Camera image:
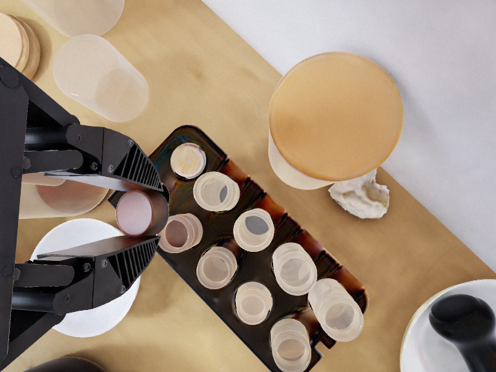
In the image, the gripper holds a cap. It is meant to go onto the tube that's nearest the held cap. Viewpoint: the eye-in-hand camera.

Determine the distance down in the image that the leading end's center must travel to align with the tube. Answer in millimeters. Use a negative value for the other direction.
18
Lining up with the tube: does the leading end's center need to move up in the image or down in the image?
Down
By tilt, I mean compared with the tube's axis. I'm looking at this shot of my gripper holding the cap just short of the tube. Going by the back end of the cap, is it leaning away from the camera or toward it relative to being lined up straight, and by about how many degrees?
Away from the camera, 15°
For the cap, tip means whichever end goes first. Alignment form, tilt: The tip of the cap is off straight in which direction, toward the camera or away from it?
The tip is off straight by 15° toward the camera.
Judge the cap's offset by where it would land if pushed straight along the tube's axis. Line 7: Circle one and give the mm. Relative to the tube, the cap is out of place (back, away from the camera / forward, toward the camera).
Back, away from the camera, 8 mm
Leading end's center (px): [149, 212]
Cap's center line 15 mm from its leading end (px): [133, 213]
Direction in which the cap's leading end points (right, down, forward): [0.33, 0.07, 0.94]
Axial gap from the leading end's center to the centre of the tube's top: 15 mm
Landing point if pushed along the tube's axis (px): [158, 212]
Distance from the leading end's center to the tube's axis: 20 mm
